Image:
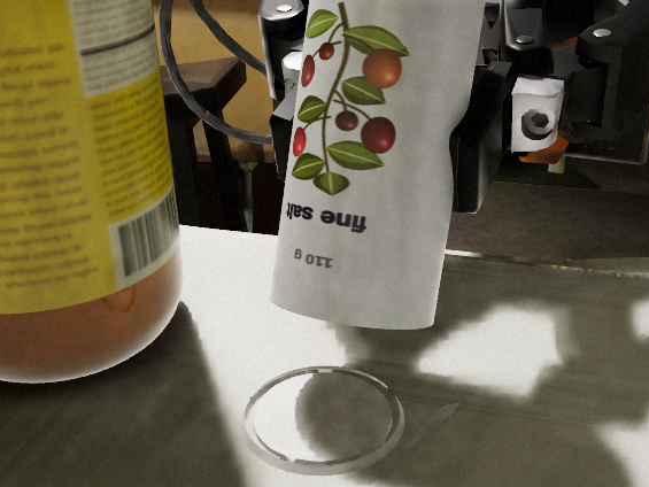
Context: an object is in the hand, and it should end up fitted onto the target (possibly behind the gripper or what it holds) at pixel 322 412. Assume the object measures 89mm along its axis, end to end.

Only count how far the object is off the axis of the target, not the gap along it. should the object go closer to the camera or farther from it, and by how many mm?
closer to the camera, 12.6 mm
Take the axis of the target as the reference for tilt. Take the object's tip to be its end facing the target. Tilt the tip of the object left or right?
Right
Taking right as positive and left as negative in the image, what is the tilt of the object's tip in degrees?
-9°
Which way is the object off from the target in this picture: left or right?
right
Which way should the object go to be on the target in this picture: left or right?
left
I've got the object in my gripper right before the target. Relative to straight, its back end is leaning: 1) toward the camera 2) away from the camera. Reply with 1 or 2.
2
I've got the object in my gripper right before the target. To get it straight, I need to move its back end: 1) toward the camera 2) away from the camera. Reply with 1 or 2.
1
